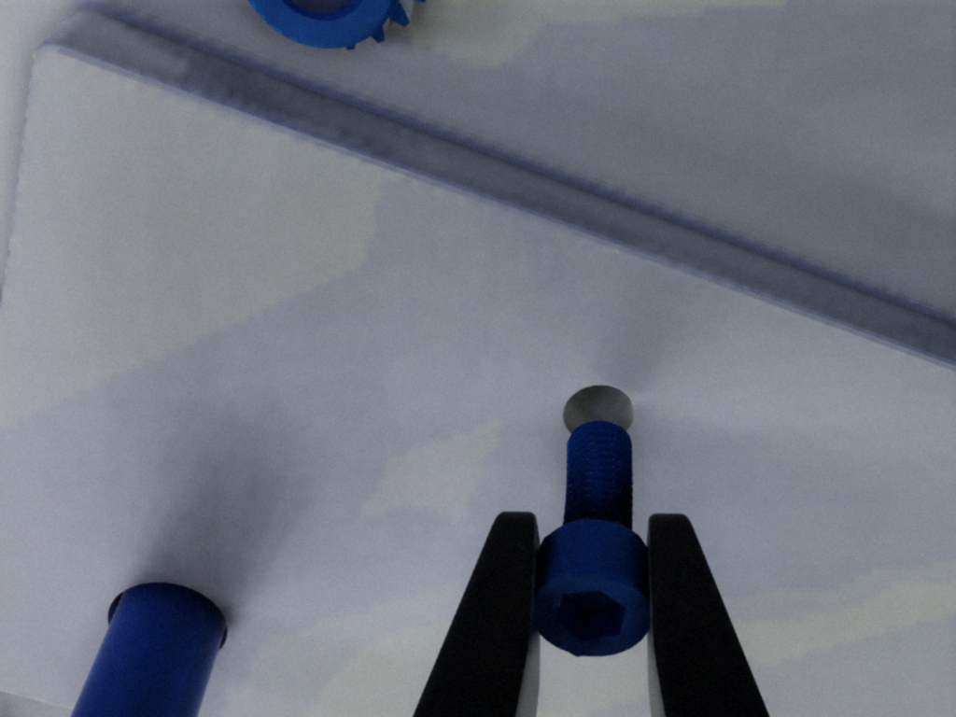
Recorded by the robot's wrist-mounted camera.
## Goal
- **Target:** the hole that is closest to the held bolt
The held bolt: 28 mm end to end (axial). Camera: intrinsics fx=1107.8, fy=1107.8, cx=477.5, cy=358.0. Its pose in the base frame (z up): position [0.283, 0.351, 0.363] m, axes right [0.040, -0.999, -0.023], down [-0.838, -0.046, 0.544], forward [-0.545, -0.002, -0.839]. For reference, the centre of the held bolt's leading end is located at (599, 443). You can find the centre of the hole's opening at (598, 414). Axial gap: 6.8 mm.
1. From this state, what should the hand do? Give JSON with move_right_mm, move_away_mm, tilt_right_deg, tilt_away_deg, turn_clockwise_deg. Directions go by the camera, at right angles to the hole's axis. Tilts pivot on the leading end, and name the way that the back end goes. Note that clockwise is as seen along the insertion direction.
{"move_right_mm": 0.3, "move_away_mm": 0.7, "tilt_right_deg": 6, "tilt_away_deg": -1, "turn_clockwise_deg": 0}
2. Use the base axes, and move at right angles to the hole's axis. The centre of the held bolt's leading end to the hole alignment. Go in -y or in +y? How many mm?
-y, 0.4 mm
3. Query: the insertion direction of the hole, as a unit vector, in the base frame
[0.00, 0.00, -1.00]
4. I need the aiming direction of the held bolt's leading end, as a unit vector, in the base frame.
[0.03, -0.09, -1.00]
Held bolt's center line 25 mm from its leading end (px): (593, 593)
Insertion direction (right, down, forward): [0.02, -0.54, 0.84]
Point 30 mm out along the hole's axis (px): (618, 582)
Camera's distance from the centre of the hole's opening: 14.2 cm
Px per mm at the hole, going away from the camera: 6.3
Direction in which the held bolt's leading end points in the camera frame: [0.12, -0.56, 0.82]
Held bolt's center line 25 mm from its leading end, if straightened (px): (616, 590)
